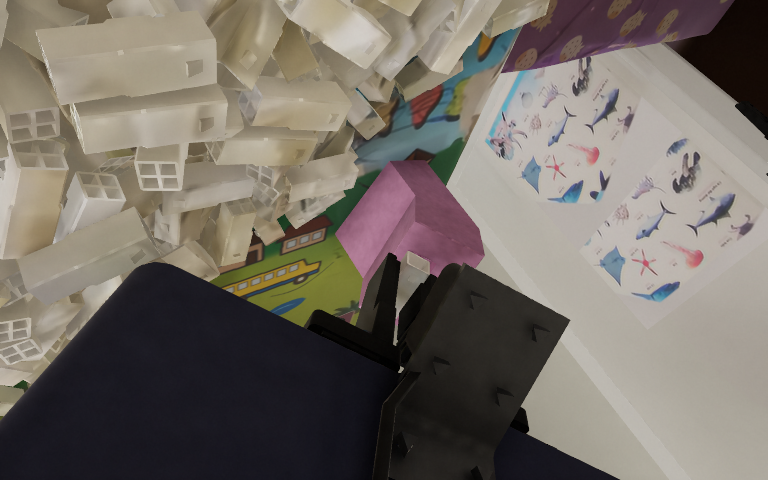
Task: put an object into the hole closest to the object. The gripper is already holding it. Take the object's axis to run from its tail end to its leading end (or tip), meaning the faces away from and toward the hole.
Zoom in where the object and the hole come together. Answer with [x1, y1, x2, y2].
[280, 180, 470, 370]
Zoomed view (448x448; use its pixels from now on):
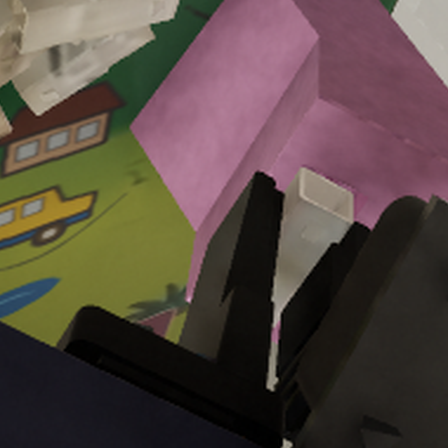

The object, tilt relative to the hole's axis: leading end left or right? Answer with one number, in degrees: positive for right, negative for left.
1
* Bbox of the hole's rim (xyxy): [224, 164, 369, 313]
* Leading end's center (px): (286, 238)
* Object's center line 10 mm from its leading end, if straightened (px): (284, 273)

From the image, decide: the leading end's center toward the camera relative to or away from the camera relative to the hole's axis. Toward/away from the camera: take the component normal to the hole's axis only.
Toward

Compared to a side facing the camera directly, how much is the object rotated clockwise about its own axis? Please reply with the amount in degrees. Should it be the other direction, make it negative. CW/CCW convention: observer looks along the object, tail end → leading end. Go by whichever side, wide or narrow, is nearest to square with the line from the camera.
27
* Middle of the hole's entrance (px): (295, 241)
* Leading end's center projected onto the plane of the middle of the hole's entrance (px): (289, 174)

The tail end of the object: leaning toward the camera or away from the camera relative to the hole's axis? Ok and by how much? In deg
1° toward
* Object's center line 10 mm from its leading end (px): (283, 272)
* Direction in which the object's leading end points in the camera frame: [0.07, -0.47, 0.88]

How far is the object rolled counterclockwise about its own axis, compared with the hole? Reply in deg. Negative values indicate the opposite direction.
-1

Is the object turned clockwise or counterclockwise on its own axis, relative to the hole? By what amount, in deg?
1° clockwise
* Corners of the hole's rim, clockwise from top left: (303, 164), (369, 197), (287, 313), (224, 283)
